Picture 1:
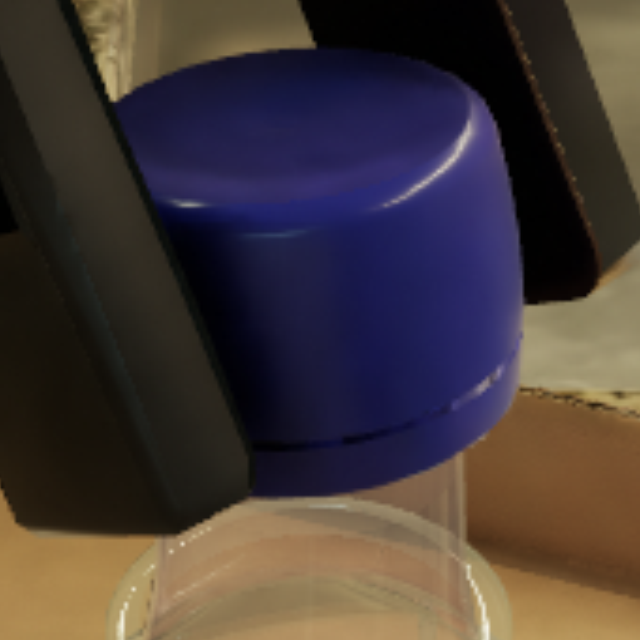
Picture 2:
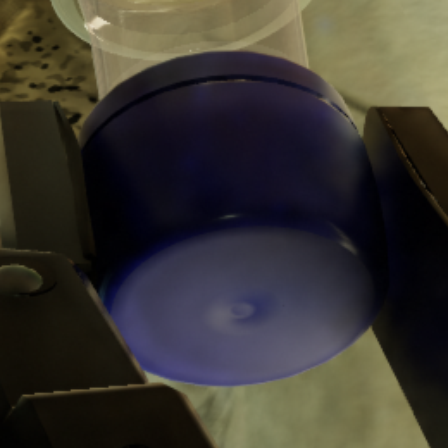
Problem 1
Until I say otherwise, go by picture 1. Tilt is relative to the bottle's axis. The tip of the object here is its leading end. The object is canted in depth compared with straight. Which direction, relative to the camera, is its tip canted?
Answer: Toward the camera

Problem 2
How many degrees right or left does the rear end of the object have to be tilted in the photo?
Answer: 6° right.

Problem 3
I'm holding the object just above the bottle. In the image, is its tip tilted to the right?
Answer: Yes

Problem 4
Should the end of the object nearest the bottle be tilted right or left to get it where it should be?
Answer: left
